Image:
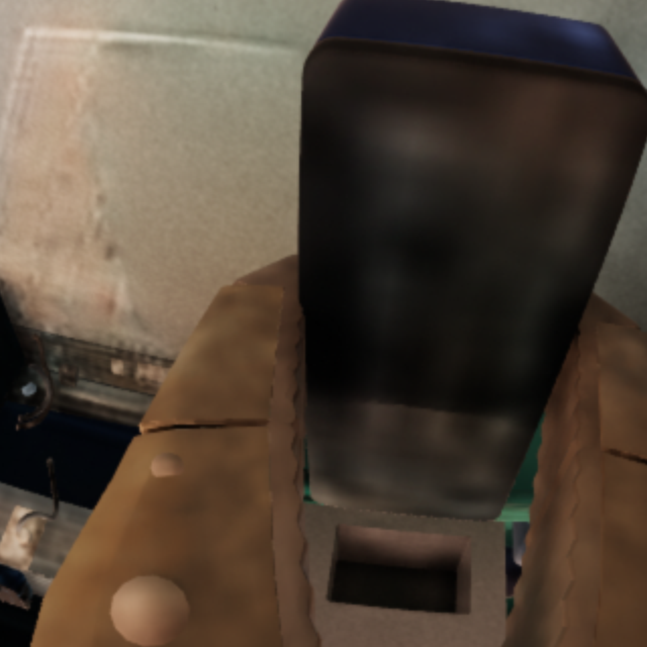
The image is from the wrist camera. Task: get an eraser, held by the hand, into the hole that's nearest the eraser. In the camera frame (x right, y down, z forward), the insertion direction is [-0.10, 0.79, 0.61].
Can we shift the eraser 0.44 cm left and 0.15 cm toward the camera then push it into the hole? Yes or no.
No. That move goes the wrong way. Move the eraser 0.44 cm right and 0.15 cm toward the camera. Then guide it straight in.

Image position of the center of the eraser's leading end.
(408, 467)

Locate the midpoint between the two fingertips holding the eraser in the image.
(436, 305)

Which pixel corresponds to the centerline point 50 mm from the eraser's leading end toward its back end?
(430, 348)

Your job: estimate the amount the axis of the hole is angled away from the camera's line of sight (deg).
23°

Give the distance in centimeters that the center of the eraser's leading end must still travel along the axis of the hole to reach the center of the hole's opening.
6.82 cm

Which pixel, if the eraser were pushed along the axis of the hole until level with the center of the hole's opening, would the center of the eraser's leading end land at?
(390, 563)

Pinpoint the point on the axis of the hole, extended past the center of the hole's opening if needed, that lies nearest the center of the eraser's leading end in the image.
(422, 475)
